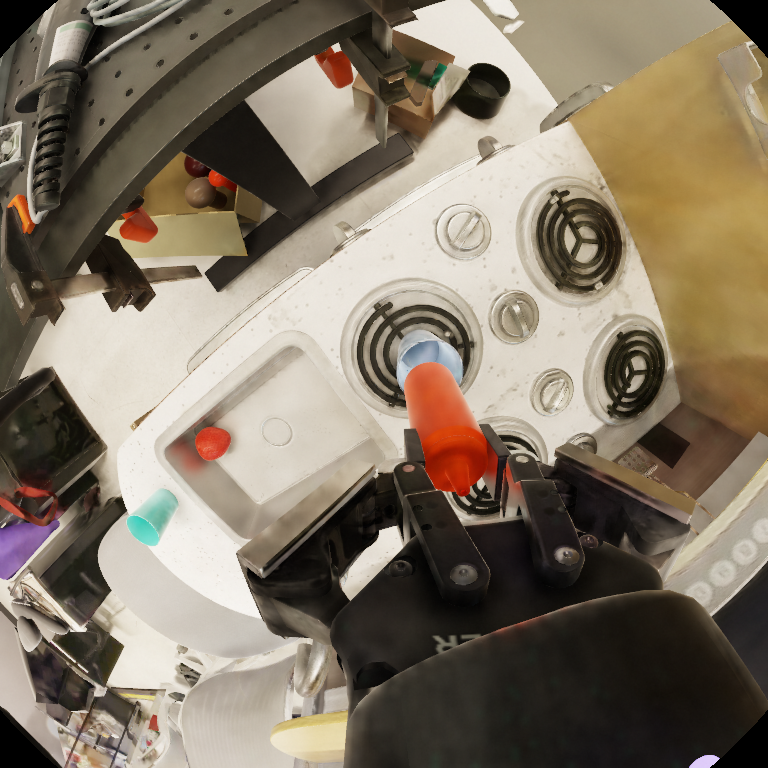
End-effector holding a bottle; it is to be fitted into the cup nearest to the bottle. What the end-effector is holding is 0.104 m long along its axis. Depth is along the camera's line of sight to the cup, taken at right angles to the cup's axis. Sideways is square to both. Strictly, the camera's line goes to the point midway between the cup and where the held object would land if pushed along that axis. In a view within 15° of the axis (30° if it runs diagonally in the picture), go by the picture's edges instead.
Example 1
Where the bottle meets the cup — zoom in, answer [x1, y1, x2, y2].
[330, 270, 560, 500]
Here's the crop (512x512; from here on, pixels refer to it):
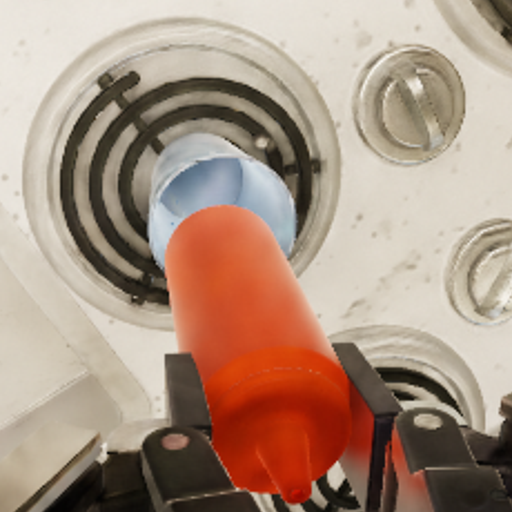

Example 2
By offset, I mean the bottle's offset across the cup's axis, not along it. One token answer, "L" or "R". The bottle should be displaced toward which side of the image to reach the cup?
R

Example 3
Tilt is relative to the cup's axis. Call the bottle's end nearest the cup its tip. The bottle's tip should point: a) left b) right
a

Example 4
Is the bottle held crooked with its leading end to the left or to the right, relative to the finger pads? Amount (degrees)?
1 degree left

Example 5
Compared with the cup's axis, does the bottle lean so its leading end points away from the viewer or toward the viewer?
Toward

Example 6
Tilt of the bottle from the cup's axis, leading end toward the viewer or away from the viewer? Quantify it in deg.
4 degrees toward
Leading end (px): (220, 256)
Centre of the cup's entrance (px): (223, 228)
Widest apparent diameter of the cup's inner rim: 143 px
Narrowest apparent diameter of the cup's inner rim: 136 px
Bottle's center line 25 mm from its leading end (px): (233, 294)
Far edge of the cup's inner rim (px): (255, 287)
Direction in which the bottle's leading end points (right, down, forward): [-0.02, -0.40, 0.92]
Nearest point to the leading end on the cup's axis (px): (235, 248)
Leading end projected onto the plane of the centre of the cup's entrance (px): (209, 235)
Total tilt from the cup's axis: 6 degrees
